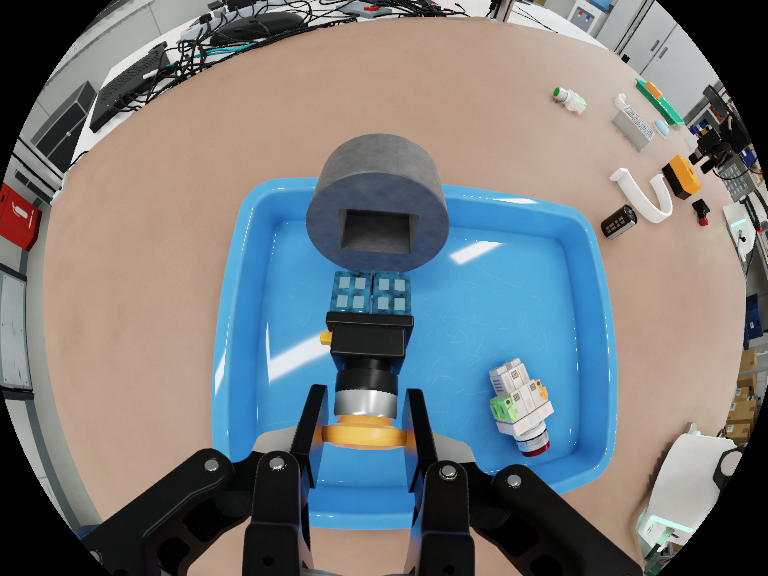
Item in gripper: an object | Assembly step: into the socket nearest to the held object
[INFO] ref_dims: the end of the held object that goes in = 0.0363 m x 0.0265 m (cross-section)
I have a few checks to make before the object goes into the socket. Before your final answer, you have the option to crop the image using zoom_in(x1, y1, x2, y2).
zoom_in(230, 130, 580, 480)
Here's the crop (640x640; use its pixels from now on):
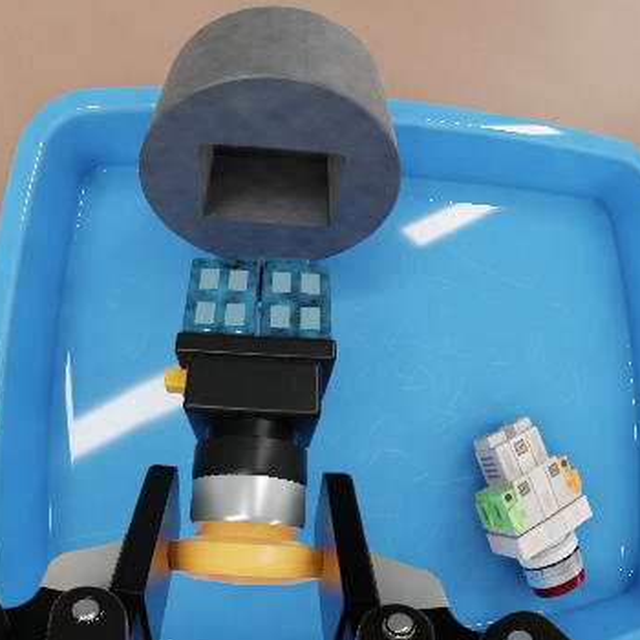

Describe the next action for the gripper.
Turn the object 2° clockwise, as seen from its back end. Move the object 10 mm toward the viewer. Then push it straight in.

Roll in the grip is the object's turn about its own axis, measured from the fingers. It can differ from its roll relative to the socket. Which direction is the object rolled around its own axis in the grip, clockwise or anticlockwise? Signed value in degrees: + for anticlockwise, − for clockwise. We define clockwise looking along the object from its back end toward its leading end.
+2

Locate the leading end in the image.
(261, 273)

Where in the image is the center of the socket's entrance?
(268, 188)

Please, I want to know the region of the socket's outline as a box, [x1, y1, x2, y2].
[197, 143, 347, 227]

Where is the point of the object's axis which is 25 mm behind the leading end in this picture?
(256, 356)

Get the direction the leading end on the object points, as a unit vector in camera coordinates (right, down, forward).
[0.03, -0.84, 0.55]

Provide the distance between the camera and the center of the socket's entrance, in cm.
14.3 cm

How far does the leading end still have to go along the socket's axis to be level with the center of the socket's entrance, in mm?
23 mm

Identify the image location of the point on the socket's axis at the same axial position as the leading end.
(264, 249)

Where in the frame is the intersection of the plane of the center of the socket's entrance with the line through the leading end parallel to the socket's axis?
(266, 212)
